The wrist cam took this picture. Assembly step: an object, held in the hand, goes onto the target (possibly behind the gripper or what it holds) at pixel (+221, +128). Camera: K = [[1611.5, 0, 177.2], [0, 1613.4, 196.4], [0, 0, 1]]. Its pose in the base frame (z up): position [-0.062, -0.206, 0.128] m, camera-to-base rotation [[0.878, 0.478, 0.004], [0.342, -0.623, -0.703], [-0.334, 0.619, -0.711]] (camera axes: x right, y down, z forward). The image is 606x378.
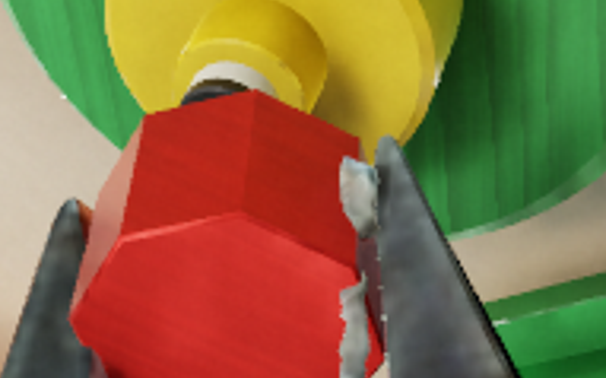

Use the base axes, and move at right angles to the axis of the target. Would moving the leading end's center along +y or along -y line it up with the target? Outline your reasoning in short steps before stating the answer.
Move right ≈ -4.3 mm, along [1.00, 0.04, 0.00]
Move to the far side ≈ 5.0 mm, along [0.04, -1.00, 0.00]
y: -4.3 × 0.04 + 5.0 × -1.0 = -5.2 mm
Answer: -y
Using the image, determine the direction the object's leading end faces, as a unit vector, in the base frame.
[-0.19, -0.14, -0.97]
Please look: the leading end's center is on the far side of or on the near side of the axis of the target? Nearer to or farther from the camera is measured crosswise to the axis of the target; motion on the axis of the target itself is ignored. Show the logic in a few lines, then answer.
Leading end at (243, 206), target at (221, 128)
Gap along the axis ≈ 12.1 mm
Pushed straight on, it lands at (290, 111)
Its miss has a component of 46.8 px to the near side
Scale that way ≈ 9.39 px/mm
Offset = 46.8 / 9.39 = 5.0 mm
Answer: Near side
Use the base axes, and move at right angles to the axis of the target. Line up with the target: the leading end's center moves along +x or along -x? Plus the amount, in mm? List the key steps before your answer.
Move right ≈ -4.3 mm, along [1.00, 0.04, 0.00]
Move to the far side ≈ 5.0 mm, along [0.04, -1.00, 0.00]
x: -4.3 × 1.0 + 5.0 × 0.04 = -4.1 mm
Answer: -x, 4.1 mm
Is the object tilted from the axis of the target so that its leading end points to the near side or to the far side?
Far side
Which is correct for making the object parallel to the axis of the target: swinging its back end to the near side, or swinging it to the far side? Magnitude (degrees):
Far side, 8 degrees
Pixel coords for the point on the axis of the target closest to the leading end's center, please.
(171, 222)
